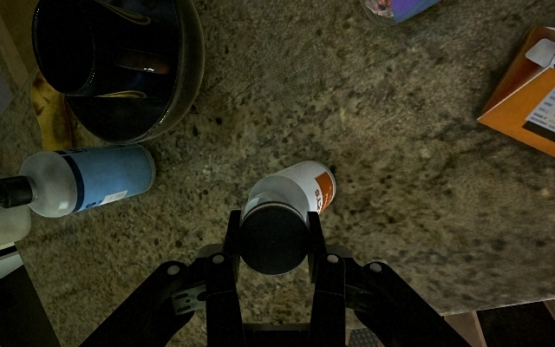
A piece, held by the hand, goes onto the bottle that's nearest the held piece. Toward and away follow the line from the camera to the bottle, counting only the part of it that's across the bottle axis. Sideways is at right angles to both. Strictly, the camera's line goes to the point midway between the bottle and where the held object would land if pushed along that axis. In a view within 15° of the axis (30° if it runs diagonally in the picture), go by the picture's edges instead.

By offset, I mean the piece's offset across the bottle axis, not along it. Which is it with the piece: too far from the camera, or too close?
Too close to the camera, 14 mm.
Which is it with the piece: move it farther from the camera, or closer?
Move it farther from the camera, 14 mm.
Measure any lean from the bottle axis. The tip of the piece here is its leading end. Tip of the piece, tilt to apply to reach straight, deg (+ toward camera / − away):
21°
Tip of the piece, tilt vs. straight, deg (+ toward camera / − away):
-21°
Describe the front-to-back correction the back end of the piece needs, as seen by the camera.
Leaning away from the camera
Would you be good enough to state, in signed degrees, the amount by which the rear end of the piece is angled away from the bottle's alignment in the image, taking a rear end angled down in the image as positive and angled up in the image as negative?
+16°
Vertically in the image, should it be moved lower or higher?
Higher
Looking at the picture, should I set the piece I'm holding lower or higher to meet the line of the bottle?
higher
